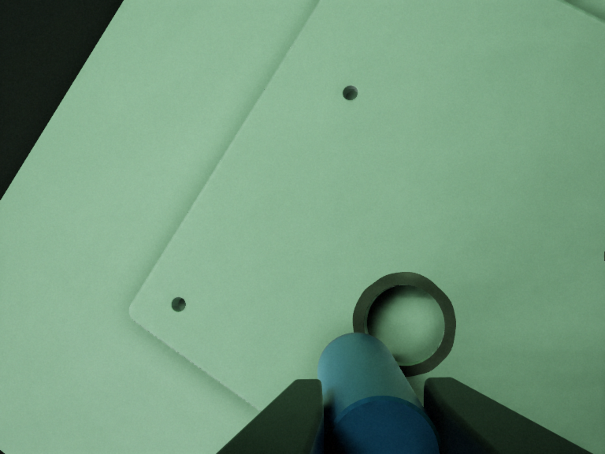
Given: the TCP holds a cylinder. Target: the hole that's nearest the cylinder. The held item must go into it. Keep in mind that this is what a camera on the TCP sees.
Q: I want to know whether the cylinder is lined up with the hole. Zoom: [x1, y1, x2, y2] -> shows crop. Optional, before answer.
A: [220, 134, 540, 454]
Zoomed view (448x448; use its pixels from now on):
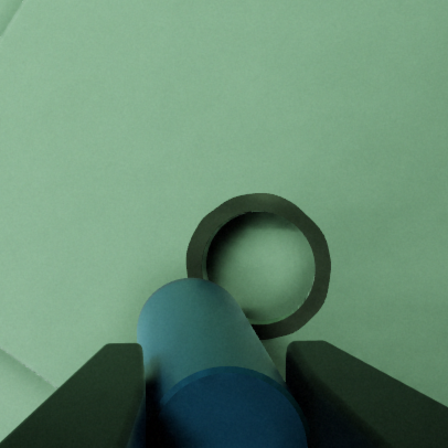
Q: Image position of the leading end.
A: (191, 331)
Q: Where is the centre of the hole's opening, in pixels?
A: (257, 267)
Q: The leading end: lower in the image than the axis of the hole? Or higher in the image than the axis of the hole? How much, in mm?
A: Lower, 9.1 mm
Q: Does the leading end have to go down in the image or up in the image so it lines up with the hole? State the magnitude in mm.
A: Up, 9.1 mm
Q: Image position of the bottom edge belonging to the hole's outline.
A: (258, 325)
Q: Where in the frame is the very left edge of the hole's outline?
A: (200, 267)
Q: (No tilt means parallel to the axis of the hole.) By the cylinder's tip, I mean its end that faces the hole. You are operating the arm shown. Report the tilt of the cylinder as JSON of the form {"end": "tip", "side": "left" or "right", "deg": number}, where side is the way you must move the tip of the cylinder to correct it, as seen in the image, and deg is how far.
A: {"end": "tip", "side": "right", "deg": 10}
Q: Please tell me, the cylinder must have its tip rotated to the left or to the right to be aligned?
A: To the right.
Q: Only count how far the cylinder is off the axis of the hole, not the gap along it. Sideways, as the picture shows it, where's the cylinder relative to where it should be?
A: Too far left
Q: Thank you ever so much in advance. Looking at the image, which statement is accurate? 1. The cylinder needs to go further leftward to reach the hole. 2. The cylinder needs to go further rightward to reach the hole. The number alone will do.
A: 2
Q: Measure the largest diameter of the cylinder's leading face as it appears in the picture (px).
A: 109 px
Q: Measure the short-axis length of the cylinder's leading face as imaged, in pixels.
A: 108 px
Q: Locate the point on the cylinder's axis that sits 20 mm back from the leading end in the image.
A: (202, 367)
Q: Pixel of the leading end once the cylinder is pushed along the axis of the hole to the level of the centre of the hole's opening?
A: (195, 327)
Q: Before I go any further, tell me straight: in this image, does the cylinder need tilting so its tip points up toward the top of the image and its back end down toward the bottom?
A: No
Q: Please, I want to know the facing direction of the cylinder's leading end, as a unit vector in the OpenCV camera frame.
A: [0.01, -0.01, 1.00]
